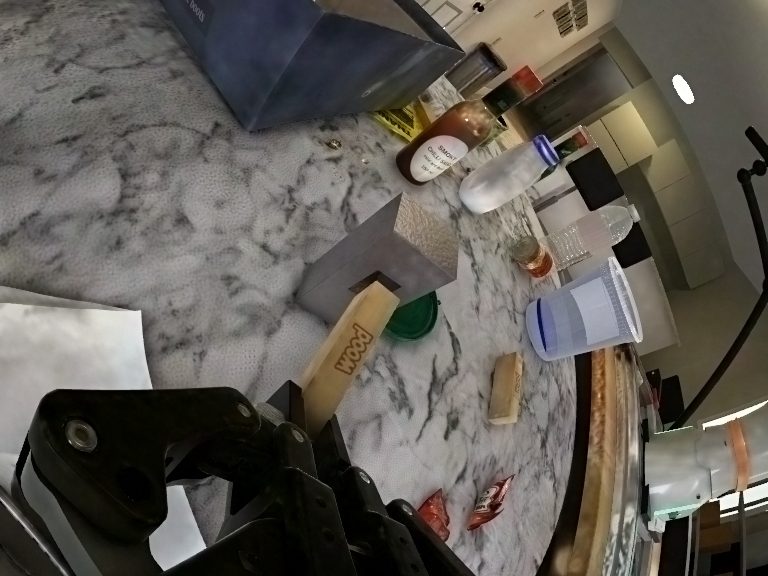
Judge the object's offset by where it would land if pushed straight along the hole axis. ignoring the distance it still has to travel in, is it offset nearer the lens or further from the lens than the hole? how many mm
nearer the lens, 14.9 mm
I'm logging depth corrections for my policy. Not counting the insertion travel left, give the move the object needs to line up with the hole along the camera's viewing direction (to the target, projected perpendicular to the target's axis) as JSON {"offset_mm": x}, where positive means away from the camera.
{"offset_mm": 14.9}
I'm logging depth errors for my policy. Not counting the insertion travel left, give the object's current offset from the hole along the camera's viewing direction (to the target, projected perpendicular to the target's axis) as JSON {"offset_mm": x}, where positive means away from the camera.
{"offset_mm": -14.9}
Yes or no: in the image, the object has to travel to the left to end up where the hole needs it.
Yes
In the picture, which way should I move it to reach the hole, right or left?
left
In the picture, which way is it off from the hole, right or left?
right
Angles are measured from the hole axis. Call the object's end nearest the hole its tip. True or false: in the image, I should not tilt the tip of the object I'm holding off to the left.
False
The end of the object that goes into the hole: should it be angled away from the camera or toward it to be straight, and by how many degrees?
Away from the camera, 3°
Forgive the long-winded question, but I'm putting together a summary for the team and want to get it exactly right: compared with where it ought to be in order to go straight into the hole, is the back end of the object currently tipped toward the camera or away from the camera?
Away
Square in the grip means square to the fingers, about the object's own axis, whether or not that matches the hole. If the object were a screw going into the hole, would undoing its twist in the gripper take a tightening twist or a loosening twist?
It would take a tightening twist of 10 degrees.
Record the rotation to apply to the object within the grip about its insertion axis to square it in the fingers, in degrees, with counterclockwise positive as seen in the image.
-10°
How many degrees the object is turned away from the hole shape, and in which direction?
9° counterclockwise
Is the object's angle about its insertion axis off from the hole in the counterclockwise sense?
Yes.
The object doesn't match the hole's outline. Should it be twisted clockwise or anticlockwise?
clockwise
